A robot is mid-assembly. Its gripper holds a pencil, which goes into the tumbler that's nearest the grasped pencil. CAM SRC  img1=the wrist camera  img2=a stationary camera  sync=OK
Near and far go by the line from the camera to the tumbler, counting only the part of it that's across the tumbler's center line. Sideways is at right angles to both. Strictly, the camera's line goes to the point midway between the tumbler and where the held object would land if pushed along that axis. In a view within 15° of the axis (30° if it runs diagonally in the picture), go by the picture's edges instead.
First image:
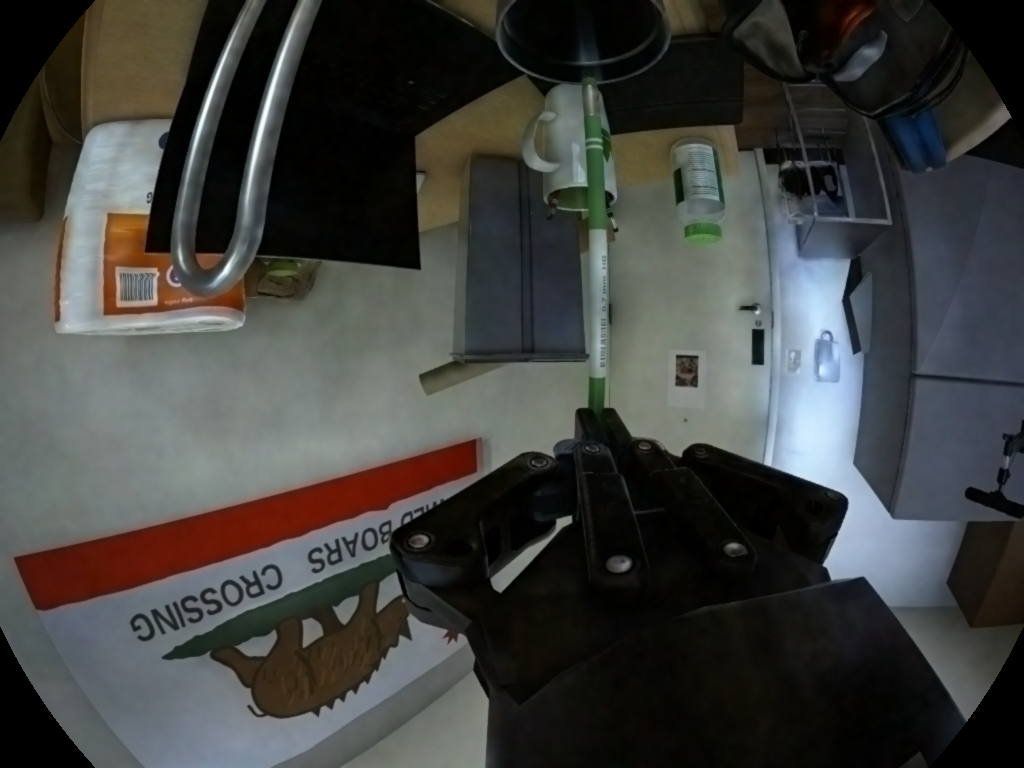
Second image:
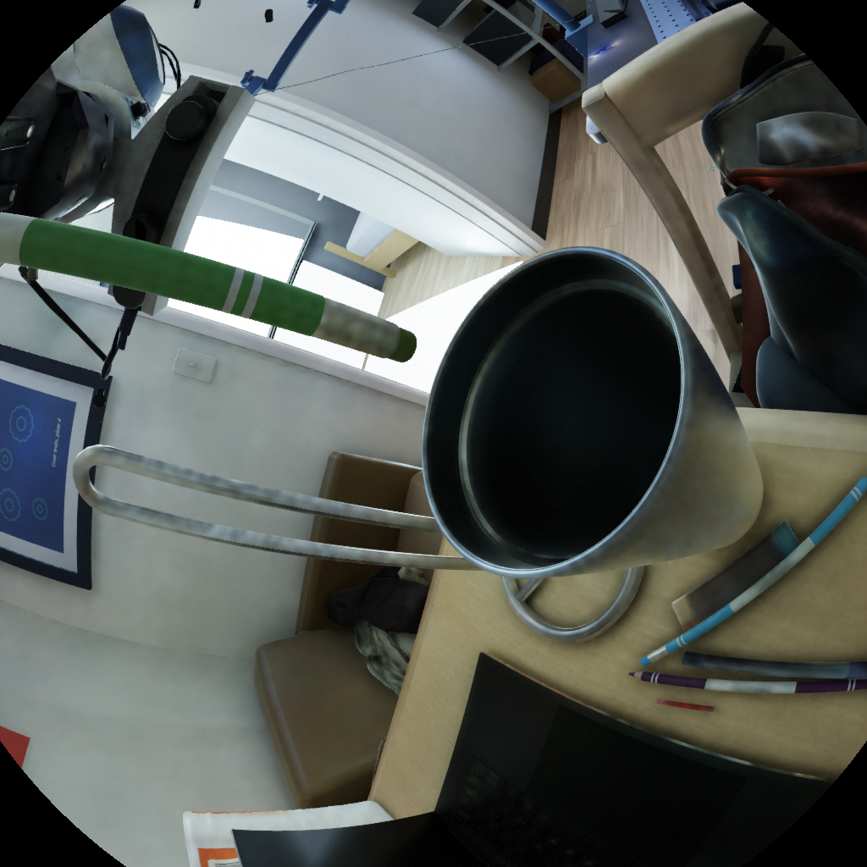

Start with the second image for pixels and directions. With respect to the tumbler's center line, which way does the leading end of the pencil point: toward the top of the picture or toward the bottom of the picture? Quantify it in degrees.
Up, 1.6°

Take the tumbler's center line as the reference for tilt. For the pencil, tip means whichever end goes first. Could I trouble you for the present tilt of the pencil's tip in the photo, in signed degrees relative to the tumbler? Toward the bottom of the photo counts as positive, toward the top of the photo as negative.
-1.6°

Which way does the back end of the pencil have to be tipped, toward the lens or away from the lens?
Away from the lens

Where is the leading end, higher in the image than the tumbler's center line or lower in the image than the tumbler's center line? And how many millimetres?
Higher, 0.2 mm

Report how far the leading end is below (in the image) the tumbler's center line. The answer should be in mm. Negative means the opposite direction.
-0.2

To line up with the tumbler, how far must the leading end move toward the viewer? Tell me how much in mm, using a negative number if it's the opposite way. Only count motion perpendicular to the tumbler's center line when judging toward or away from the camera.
1.5
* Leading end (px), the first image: x=589, y=79
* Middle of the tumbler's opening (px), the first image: x=584, y=38
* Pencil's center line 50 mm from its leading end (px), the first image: x=596, y=186
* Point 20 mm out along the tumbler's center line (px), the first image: x=587, y=68
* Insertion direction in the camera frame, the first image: [0.00, -0.99, -0.10]
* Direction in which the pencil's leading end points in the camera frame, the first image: [-0.03, -0.96, -0.27]
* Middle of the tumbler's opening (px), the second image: x=517, y=396
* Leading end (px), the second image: x=409, y=348
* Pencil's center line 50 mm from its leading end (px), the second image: x=131, y=263
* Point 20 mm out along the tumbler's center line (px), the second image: x=447, y=365
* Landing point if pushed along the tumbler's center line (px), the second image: x=514, y=393
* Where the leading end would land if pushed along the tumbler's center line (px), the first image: x=583, y=35

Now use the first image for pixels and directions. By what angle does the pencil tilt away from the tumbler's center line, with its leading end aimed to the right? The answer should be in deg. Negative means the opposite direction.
0.9
